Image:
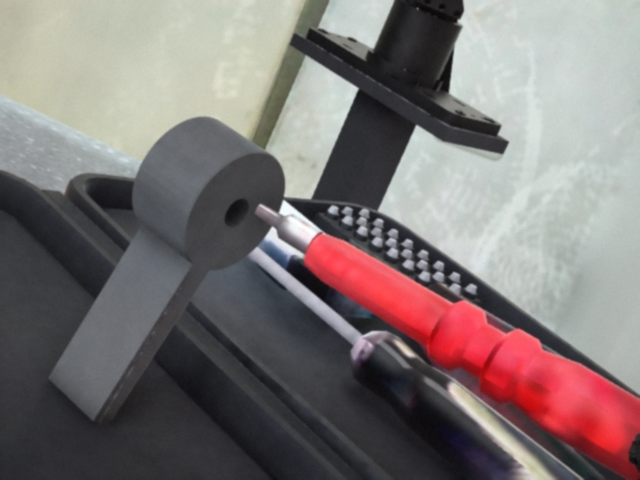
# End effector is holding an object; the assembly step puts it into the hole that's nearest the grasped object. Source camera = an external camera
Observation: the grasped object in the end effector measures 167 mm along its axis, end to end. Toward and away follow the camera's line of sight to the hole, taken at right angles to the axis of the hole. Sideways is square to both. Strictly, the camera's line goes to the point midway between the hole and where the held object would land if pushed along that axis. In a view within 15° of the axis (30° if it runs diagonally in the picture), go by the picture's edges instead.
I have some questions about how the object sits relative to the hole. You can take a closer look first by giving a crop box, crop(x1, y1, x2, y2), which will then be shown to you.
crop(200, 130, 390, 320)
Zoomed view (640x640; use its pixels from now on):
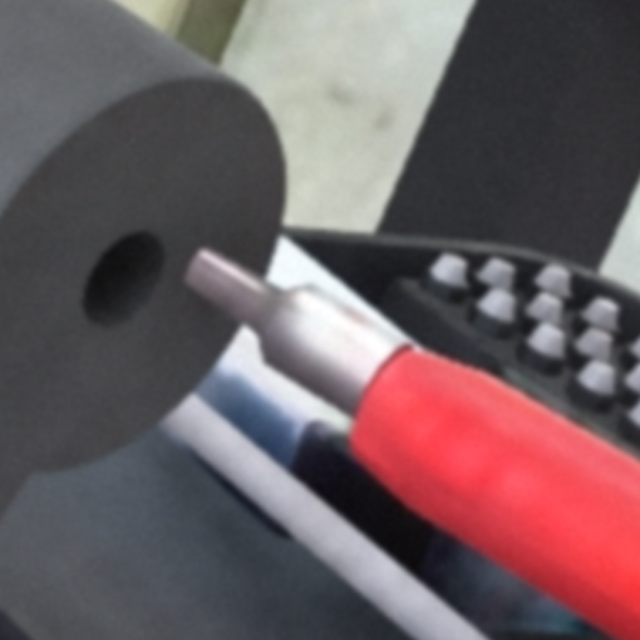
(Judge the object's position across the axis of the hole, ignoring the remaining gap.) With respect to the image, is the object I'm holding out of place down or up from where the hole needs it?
up
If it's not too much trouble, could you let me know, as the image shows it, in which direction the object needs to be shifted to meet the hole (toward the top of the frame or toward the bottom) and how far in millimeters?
Toward the bottom of the frame, 3.7 mm
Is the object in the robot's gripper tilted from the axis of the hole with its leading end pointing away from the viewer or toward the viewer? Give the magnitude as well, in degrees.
Toward, 10 deg
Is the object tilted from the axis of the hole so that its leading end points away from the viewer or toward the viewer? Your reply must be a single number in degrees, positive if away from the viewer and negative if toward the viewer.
-10
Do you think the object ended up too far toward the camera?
No
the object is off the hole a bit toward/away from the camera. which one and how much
away, 1.5 mm
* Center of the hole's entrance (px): (123, 279)
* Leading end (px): (197, 267)
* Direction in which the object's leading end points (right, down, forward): [-0.80, -0.48, 0.36]
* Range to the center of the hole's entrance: 26.1 cm
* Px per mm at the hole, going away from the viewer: 8.4
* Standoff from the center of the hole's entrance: 3.5 mm
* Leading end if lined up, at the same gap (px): (157, 303)
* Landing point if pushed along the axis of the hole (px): (164, 243)
